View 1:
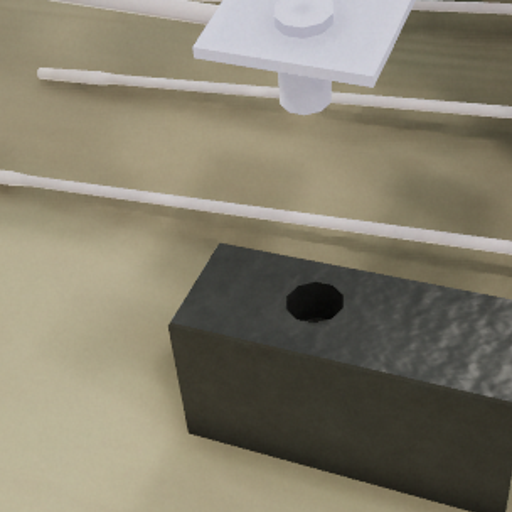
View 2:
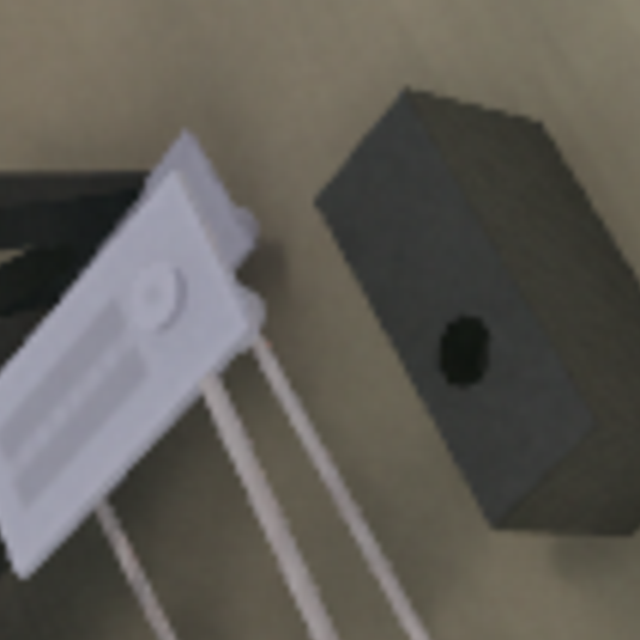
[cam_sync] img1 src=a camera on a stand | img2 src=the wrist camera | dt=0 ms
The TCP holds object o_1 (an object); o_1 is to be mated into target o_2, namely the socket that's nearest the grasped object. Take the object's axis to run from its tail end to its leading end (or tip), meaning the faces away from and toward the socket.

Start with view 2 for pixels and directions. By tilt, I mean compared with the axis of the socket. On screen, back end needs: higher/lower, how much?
Lower, 6.0°
